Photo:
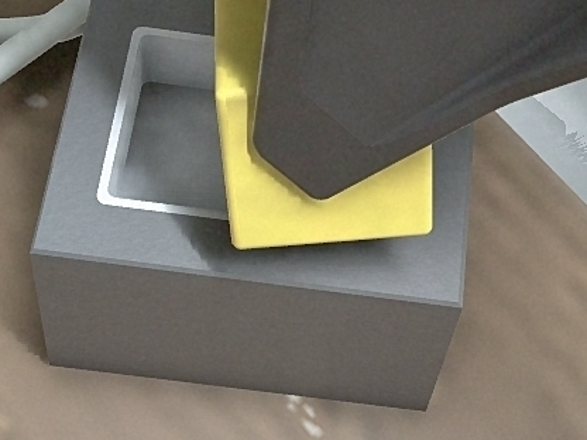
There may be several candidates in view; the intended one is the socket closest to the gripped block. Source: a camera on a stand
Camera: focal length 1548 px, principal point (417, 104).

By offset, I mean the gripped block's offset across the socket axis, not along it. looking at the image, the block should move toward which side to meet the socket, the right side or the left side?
the left side
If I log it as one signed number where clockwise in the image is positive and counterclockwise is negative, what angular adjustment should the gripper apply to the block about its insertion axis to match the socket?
9°
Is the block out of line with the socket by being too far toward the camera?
Yes
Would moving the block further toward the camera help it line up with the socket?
No
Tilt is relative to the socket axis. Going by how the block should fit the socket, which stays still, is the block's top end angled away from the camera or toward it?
The top end is angled 19 degrees away from the camera.
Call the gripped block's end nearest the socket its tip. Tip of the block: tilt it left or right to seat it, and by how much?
Left by 8°
